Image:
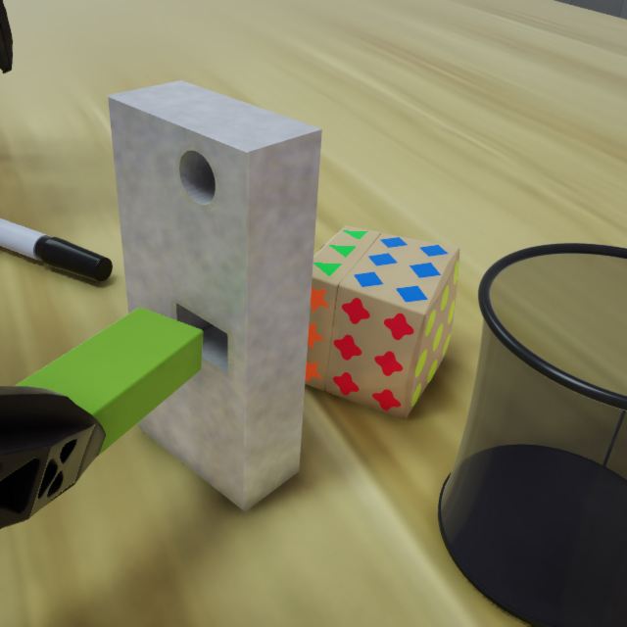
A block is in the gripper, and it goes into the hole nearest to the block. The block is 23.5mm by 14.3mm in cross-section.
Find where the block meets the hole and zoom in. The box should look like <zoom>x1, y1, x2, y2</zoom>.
<zoom>10, 220, 270, 480</zoom>
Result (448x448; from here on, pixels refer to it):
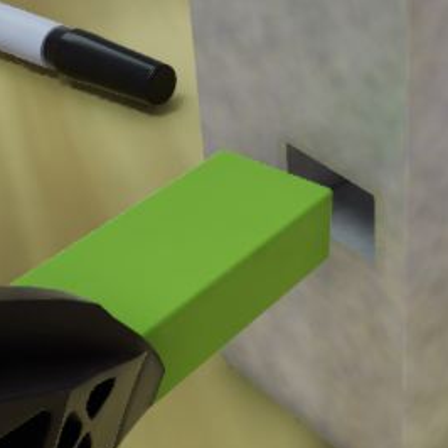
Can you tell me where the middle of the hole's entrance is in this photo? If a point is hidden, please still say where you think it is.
[330, 202]
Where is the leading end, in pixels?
[277, 202]
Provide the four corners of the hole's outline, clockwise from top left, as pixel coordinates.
[285, 141], [374, 196], [375, 265], [289, 208]
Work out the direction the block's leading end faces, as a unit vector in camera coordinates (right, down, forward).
[0.42, -0.40, 0.81]
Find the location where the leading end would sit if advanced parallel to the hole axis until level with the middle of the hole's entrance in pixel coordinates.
[322, 179]
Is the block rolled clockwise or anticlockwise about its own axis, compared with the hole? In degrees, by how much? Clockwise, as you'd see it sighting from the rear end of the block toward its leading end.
1 deg clockwise
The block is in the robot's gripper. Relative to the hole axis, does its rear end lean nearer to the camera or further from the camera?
Nearer
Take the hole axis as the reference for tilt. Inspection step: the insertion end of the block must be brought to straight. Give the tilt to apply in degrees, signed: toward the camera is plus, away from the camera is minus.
15°
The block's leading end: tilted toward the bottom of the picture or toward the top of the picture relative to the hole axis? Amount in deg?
7 deg up
